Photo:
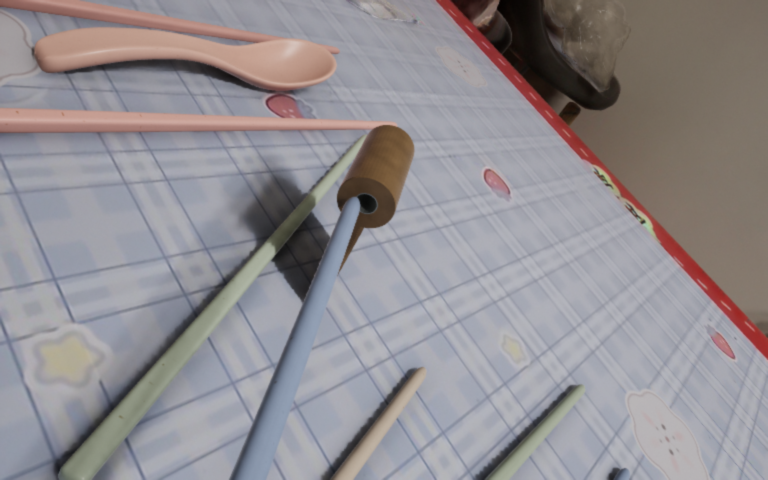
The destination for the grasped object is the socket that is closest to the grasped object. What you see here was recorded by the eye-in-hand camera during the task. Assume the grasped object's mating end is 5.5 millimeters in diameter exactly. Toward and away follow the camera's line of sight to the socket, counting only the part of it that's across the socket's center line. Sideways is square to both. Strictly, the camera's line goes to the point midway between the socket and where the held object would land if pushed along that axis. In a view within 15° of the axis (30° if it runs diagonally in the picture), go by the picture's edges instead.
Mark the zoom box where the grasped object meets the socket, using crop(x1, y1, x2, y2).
crop(290, 150, 390, 250)
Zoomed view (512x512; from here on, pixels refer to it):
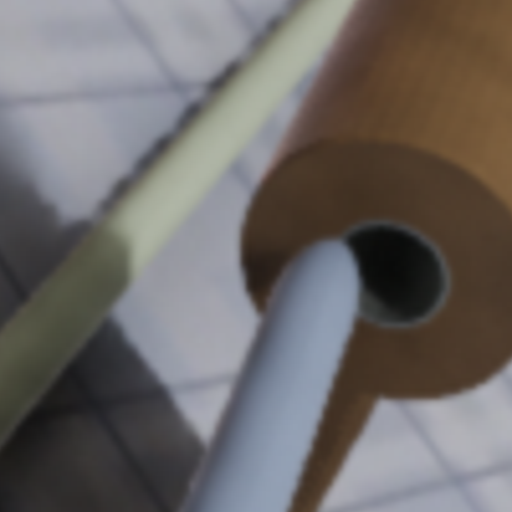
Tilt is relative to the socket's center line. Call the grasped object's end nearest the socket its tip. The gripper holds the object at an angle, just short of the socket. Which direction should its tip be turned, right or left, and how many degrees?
Right, 2.2 degrees
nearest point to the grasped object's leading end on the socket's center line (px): (381, 292)
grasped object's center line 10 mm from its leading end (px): (300, 338)
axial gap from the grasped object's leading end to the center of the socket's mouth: 2.0 mm
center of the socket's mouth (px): (388, 275)
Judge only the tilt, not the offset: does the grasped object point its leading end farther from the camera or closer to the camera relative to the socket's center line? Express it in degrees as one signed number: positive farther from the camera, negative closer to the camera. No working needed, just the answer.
-0.1
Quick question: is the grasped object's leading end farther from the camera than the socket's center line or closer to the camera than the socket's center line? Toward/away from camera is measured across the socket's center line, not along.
closer
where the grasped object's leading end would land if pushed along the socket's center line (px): (343, 231)
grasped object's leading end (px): (335, 248)
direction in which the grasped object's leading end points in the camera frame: [0.16, -0.60, 0.78]
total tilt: 2.2°
